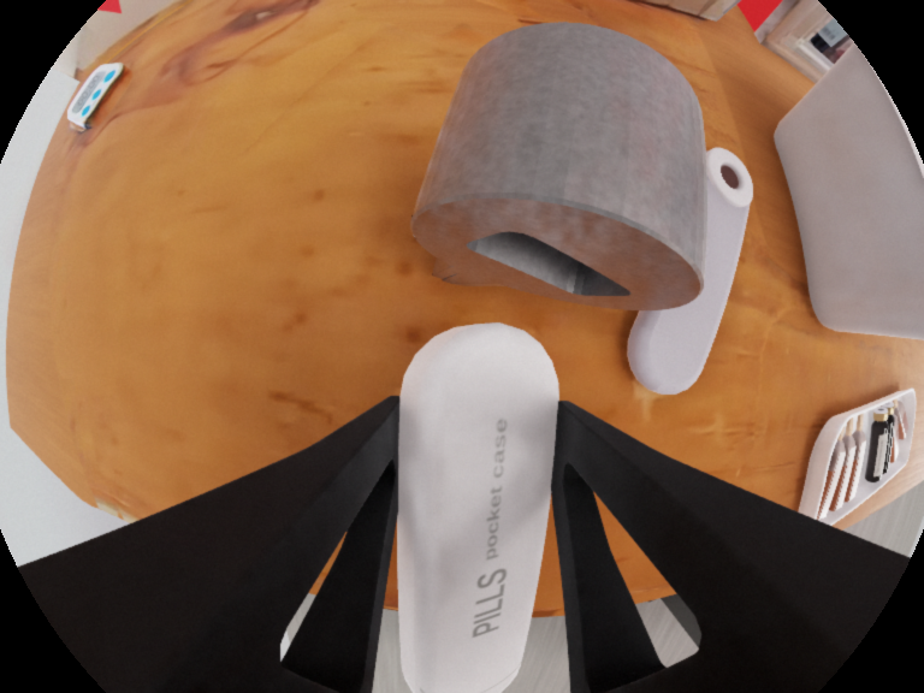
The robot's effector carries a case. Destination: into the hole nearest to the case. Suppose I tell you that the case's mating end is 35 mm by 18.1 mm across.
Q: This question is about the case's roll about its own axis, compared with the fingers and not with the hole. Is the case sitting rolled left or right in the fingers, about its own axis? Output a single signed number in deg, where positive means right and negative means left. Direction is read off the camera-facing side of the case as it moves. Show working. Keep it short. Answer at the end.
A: Across its leading end, its midline runs from (460, 321) to (510, 327)
Square in the fingers, that would run from (456, 322) to (516, 326)
So it's rolled about 29° right
=> 29
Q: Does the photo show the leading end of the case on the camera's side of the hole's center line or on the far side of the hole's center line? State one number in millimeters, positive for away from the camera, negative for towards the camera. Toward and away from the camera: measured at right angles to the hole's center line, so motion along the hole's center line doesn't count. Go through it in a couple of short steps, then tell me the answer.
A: Leading end at (486, 324), hole at (553, 269)
Gap along the axis ≈ 15.1 mm
Pushed straight in, it lands at (501, 260)
Its miss has a component of 2.7 px away from the camera
Scale that way ≈ 1.22 px/mm
Offset = 2.7 / 1.22 = 2.2 mm
=> 2.2
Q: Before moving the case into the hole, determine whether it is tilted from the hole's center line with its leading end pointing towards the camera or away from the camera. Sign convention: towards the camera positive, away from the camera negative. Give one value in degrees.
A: -1
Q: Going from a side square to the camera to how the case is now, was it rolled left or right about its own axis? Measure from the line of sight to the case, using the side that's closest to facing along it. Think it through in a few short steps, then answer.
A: Across its leading end, its midline runs from (460, 321) to (510, 327)
Square to the camera, that would run from (456, 323) to (516, 325)
So it's rolled about 33° right
=> Right
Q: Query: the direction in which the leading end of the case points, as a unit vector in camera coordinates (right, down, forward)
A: [0.05, -1.00, 0.05]
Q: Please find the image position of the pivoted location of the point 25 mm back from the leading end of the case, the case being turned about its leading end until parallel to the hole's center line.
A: (459, 431)
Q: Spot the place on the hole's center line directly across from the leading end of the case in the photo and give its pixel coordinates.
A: (539, 336)
